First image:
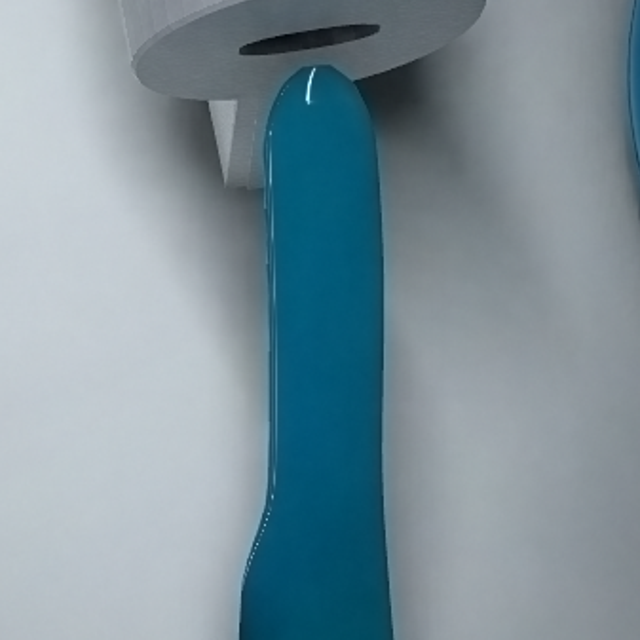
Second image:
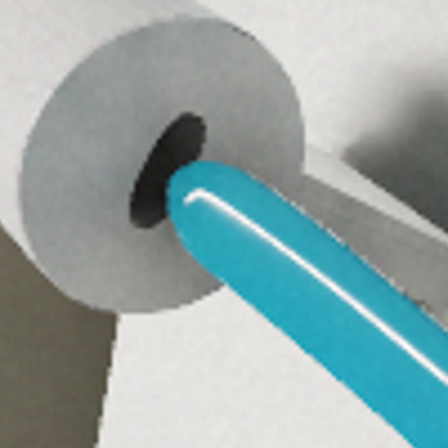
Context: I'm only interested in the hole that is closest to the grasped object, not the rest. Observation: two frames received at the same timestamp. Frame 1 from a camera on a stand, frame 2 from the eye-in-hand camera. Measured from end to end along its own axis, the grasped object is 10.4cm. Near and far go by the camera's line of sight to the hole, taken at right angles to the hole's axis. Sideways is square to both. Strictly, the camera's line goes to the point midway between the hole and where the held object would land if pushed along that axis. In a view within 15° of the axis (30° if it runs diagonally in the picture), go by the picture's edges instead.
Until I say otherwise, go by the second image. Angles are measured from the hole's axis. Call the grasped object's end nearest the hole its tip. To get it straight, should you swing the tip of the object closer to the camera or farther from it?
farther
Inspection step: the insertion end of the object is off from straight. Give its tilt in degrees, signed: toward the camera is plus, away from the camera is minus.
25.7°
